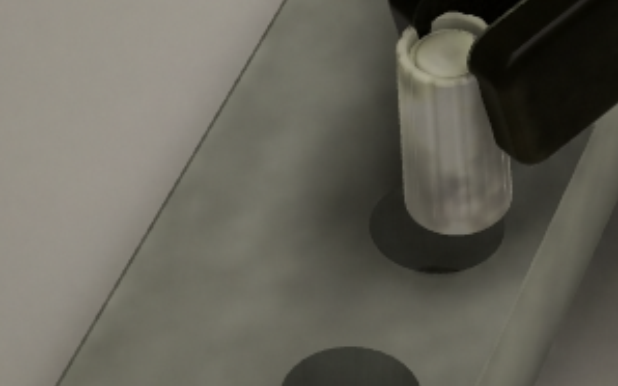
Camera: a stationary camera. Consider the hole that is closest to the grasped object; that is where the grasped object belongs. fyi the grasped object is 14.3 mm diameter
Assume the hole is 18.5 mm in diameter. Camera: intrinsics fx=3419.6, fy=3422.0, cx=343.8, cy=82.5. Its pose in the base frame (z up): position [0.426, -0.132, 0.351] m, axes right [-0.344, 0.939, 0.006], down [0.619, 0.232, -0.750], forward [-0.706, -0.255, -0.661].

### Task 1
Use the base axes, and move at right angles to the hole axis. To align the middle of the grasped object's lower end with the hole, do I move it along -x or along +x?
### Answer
-x
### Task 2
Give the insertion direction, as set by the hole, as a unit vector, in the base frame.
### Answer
[0.00, 0.00, -1.00]
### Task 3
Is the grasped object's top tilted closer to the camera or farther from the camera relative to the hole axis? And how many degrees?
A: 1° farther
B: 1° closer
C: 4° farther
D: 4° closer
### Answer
D
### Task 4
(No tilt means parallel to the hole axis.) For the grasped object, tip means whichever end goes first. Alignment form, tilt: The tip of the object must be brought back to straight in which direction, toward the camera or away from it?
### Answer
The tip must be brought back 4° toward the camera.
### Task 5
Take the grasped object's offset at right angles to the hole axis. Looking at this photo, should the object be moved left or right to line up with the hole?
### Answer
It should be moved left.
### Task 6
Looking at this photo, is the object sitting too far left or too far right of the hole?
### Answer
It's sitting too far right.
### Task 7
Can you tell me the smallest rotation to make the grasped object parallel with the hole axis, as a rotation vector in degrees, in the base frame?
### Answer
[-3, -5, 0]
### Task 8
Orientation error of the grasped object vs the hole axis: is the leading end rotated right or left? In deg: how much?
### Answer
4° right
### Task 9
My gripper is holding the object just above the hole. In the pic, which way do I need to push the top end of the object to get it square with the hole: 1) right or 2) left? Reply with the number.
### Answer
1
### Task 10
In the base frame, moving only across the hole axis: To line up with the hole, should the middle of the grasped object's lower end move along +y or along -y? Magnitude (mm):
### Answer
4.7 mm -y
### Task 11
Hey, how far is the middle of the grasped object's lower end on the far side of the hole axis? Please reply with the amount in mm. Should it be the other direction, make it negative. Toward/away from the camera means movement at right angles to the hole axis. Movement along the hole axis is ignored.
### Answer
-7.1
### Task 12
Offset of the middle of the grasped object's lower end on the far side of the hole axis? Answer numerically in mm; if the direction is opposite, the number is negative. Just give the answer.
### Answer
-7.1
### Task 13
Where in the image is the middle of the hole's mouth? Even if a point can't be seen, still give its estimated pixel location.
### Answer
(436, 226)
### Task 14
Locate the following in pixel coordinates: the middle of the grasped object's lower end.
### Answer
(458, 196)
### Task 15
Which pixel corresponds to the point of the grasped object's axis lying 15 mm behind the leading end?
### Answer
(453, 117)
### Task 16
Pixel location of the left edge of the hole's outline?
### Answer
(369, 223)
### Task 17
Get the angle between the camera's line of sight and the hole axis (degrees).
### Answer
46
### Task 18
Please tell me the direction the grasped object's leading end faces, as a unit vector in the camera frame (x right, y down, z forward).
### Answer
[0.07, 0.70, 0.71]
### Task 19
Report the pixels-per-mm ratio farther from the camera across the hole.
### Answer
5.1
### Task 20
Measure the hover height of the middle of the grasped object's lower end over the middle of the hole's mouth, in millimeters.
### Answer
12.3
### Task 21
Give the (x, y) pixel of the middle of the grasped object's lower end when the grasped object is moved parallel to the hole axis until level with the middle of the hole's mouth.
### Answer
(455, 263)
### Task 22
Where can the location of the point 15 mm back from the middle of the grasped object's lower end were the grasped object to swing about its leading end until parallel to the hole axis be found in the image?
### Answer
(461, 112)
